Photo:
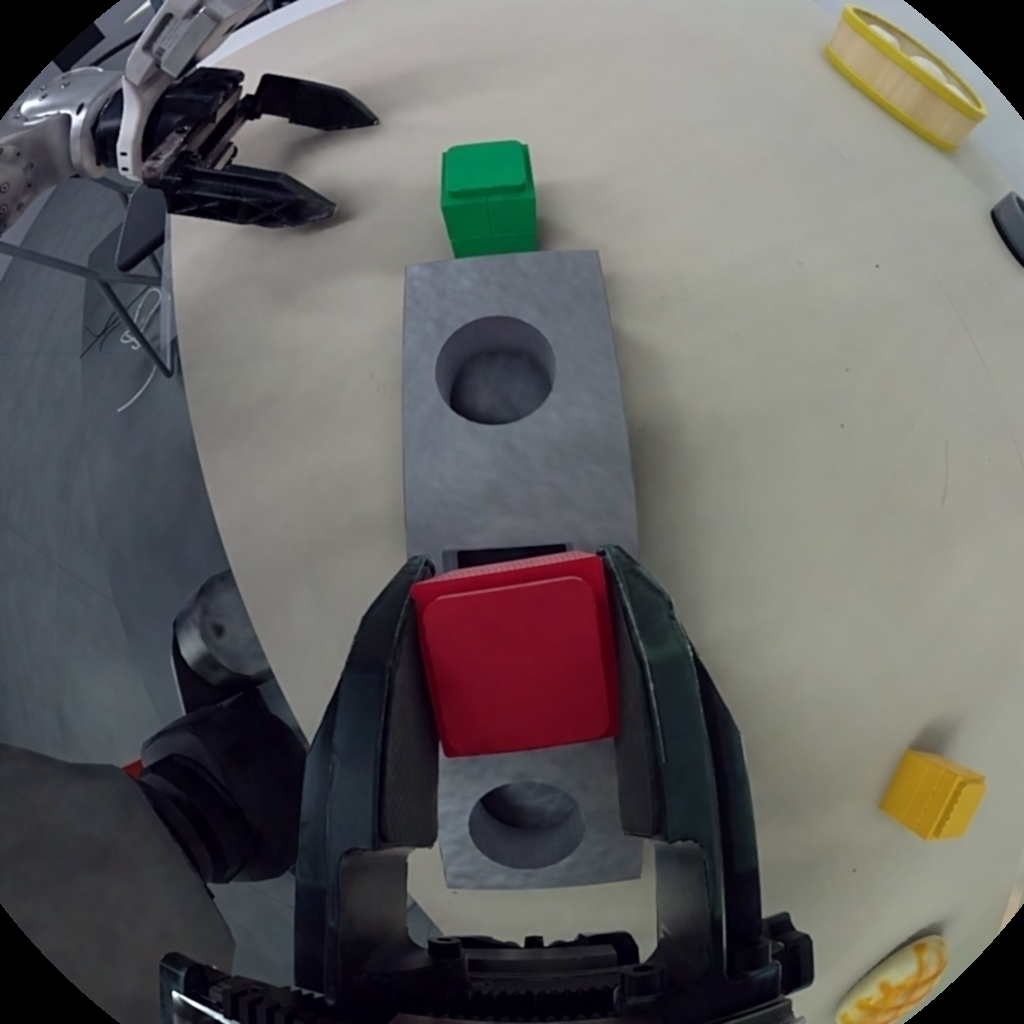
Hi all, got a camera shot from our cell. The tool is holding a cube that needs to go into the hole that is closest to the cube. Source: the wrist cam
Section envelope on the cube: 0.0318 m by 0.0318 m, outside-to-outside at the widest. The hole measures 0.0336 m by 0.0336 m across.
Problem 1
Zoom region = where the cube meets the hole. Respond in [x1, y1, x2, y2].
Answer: [370, 510, 620, 760]
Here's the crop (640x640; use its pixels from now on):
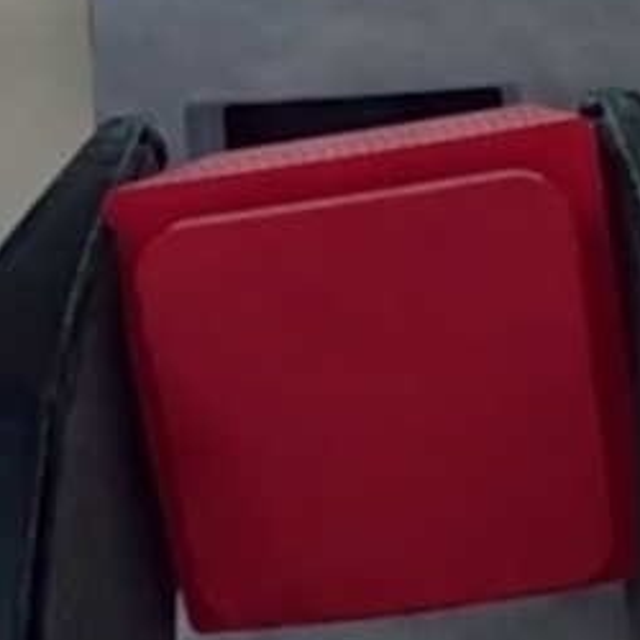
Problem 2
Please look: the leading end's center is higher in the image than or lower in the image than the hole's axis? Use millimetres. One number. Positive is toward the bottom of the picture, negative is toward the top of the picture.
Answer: +3
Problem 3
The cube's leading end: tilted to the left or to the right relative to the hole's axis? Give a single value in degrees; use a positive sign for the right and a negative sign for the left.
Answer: +1
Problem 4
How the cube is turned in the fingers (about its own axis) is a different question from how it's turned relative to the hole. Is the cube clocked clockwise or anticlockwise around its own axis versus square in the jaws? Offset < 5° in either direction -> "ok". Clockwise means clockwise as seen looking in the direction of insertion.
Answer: anticlockwise
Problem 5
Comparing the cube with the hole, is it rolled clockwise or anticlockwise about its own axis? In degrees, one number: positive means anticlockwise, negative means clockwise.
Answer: +5
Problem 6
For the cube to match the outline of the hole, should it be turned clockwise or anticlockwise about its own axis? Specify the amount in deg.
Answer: 5° clockwise
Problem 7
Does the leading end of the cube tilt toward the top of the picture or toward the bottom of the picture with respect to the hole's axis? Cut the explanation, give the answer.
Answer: up
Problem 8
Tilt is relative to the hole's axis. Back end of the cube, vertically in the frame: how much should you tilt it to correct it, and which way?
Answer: 2°, up
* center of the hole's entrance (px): (361, 260)
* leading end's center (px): (398, 290)
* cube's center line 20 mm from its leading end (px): (391, 336)
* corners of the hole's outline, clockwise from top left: (183, 102), (519, 79), (539, 410), (208, 428)
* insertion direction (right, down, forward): [0.05, 0.10, 0.99]
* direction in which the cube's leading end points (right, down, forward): [0.06, 0.07, 1.00]
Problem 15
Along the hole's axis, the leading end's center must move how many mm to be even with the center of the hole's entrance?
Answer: Hard to tell when looking along the axis: roughly 0 to 13 mm. A side view would settle it.
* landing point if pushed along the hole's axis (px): (398, 286)
